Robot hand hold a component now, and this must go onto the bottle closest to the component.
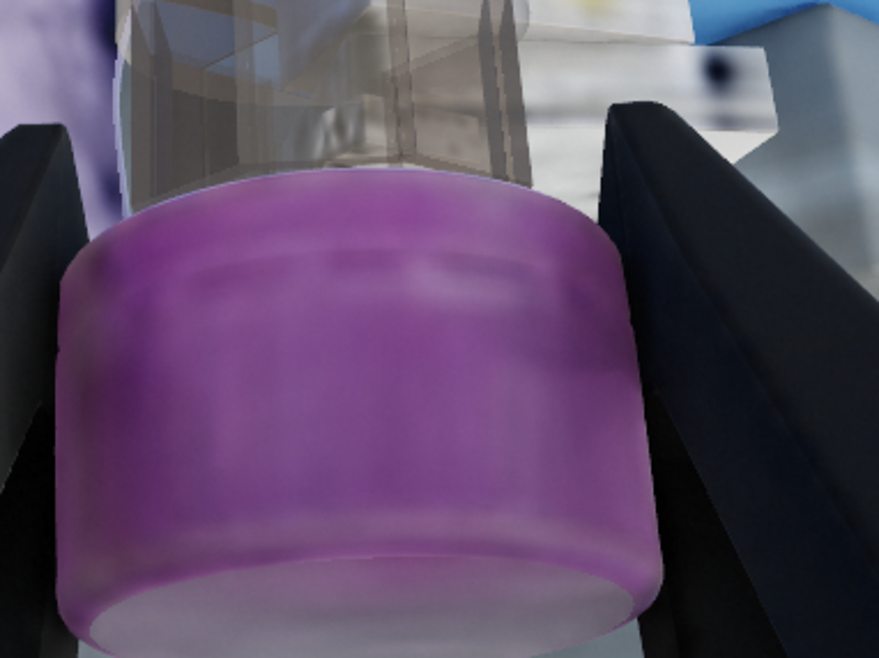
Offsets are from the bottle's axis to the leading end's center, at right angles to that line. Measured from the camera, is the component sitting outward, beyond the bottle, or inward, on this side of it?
Inward
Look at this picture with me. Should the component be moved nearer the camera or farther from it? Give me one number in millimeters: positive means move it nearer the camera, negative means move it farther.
-8 mm
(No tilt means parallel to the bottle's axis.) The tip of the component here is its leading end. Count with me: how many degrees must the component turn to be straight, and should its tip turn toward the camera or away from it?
9 degrees, toward the camera.
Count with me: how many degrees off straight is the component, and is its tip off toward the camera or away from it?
9 degrees, away from the camera.
